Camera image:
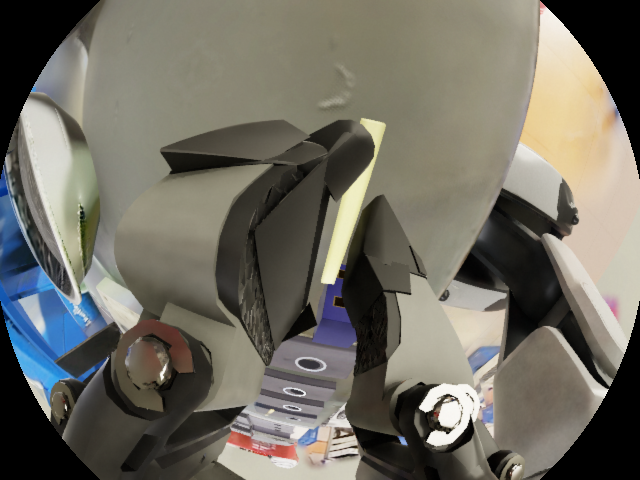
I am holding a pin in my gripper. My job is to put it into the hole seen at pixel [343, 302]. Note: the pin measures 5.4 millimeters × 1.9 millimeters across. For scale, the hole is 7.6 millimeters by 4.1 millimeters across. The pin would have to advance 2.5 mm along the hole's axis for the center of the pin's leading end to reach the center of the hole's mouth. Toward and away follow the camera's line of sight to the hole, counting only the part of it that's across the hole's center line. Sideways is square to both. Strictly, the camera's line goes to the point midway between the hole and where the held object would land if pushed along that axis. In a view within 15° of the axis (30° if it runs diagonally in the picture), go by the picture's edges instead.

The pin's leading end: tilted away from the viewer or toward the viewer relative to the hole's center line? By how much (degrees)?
toward, 1°
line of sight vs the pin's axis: 32°
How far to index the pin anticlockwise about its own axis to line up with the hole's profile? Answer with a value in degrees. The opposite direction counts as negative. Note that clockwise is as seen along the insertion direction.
-6
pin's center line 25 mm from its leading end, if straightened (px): [339, 245]
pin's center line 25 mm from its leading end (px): [339, 243]
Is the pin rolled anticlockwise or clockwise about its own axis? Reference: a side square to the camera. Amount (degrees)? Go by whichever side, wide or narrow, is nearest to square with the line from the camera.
anticlockwise, 12°
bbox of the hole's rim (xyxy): [334, 296, 353, 308]
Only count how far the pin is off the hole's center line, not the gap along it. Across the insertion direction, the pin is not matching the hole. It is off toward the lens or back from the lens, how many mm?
Back from the lens, 5 mm.
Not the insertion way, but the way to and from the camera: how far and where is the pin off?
5 mm too far from the camera
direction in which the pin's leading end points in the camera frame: [-0.13, 0.65, 0.75]
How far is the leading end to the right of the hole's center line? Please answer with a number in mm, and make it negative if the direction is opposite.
-10
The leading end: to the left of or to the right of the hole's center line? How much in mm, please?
left, 10 mm
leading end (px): [327, 281]
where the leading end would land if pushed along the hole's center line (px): [326, 284]
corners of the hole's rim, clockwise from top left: [335, 296], [353, 300], [352, 308], [334, 305]
